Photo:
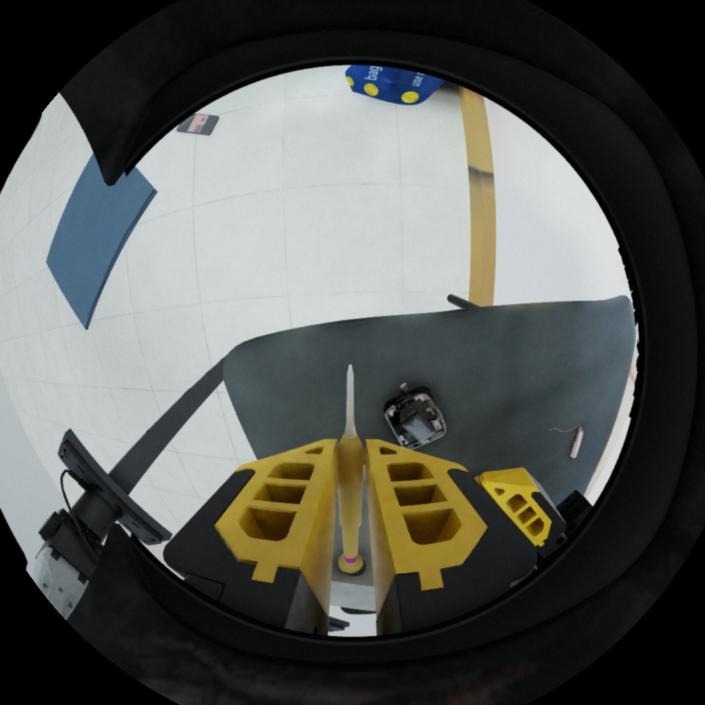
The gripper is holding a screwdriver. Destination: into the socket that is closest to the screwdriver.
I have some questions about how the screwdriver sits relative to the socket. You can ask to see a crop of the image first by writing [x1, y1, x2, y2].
[300, 490, 400, 590]
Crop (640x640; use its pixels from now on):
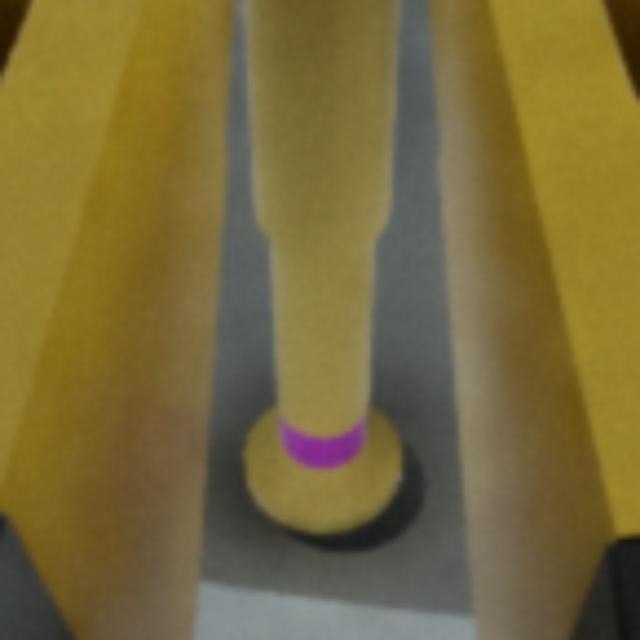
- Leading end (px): [323, 472]
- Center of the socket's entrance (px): [345, 485]
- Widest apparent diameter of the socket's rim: 163 px
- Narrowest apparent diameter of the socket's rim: 132 px
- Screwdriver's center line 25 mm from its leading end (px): [322, 355]
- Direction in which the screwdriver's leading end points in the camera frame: [0.00, 0.93, 0.36]
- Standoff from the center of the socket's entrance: 2.9 mm
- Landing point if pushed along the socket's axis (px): [323, 484]
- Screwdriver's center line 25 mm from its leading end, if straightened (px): [319, 350]
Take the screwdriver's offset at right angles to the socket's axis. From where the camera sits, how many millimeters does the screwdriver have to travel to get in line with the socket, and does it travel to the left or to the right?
1.9 mm, to the right
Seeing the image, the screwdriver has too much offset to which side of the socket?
The left
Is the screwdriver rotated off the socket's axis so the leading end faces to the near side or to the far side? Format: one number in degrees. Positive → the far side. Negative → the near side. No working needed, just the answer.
1
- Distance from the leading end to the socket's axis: 1.9 mm
